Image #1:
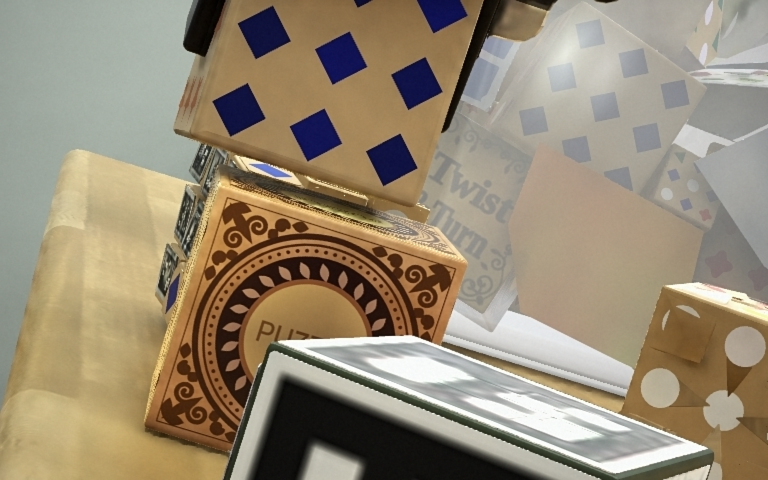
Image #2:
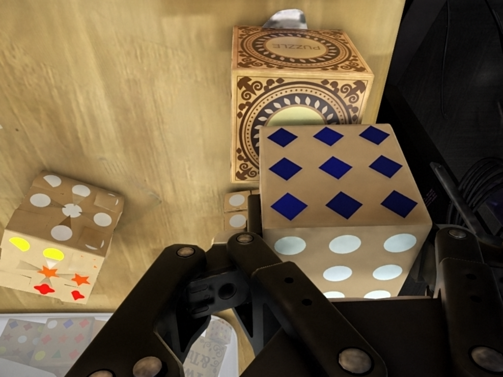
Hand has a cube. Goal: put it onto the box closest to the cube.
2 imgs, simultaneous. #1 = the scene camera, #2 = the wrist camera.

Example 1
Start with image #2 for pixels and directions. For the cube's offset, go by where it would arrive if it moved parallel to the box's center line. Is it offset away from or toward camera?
Away
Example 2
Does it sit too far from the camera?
Yes.
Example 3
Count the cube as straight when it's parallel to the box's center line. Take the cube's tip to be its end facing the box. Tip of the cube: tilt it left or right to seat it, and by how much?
Left by 2°
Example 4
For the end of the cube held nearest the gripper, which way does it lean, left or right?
left
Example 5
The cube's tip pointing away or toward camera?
toward
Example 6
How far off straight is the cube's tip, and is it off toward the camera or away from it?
5°, toward the camera
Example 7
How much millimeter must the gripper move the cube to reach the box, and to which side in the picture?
6 mm to the left
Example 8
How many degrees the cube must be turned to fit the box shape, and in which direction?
4° clockwise
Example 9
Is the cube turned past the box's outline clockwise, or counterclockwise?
counterclockwise
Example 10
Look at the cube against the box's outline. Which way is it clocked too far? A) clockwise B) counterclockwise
B
